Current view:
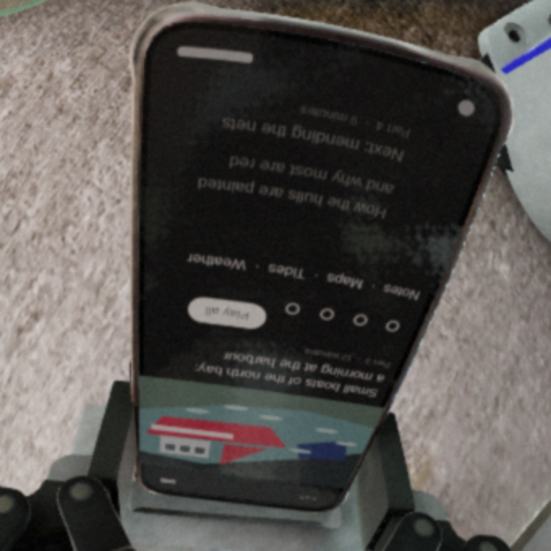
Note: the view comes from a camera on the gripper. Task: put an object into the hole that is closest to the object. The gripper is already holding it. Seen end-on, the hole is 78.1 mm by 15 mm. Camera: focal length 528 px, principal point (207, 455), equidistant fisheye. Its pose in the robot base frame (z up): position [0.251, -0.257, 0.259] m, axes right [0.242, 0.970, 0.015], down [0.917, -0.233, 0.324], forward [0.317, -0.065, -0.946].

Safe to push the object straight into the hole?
No. Roll the object 3 degrees counterclockwise, as seen from its tail end. Then guide it straight in.
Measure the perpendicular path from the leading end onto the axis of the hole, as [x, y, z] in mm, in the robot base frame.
[0.4, 0.1, 0.6]
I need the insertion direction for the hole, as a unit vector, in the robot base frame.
[0.80, -0.29, -0.52]
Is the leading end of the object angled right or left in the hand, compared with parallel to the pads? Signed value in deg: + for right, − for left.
-1
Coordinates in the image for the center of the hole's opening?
(236, 503)
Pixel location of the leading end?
(237, 495)
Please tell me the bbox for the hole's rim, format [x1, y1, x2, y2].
[124, 477, 343, 528]
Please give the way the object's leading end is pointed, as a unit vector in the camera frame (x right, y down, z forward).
[-0.09, 0.61, 0.79]
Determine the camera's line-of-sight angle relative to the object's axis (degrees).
35 degrees
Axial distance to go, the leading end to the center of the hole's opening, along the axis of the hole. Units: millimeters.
4 mm
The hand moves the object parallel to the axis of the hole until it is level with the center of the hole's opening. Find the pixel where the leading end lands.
(235, 501)
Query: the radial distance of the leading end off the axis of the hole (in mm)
1 mm
